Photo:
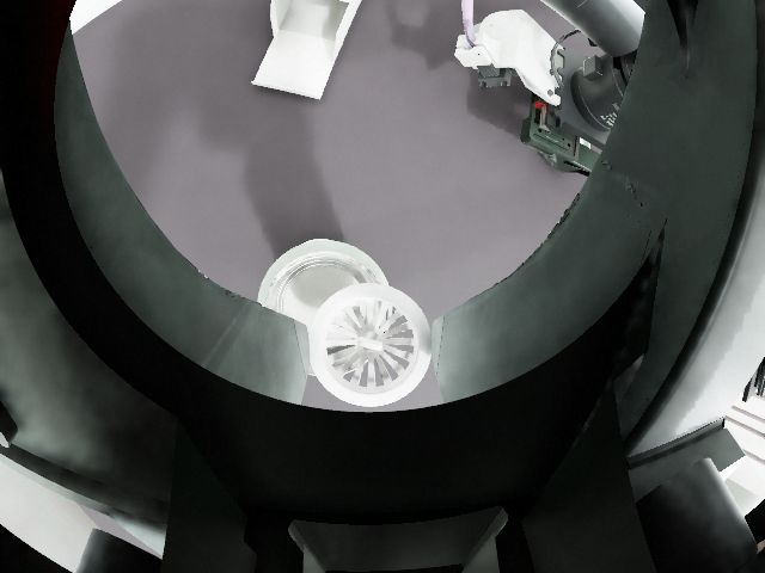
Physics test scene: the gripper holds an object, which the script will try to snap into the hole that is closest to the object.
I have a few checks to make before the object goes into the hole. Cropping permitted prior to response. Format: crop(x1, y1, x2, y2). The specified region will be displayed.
crop(230, 160, 520, 450)
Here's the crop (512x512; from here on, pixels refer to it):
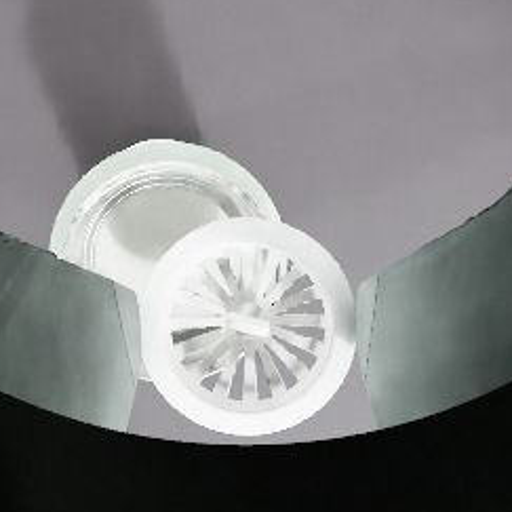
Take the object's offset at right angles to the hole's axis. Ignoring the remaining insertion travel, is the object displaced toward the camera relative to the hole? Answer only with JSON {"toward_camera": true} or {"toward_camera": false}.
{"toward_camera": false}
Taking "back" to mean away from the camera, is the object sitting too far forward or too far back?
too far back
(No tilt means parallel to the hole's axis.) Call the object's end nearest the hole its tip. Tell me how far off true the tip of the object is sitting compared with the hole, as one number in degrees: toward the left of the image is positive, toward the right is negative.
-6°
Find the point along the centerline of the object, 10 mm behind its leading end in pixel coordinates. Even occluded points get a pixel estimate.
(247,324)
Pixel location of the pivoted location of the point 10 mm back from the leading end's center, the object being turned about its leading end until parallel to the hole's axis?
(256,335)
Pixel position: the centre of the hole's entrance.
(170,279)
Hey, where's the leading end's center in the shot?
(248,320)
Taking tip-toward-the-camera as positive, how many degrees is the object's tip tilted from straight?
-15 degrees
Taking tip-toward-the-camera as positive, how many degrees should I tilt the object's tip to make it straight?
15 degrees
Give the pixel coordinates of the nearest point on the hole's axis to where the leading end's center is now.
(171,286)
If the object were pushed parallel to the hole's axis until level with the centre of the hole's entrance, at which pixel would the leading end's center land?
(244,312)
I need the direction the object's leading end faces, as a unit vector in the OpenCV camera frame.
[-0.01, 0.07, 1.00]
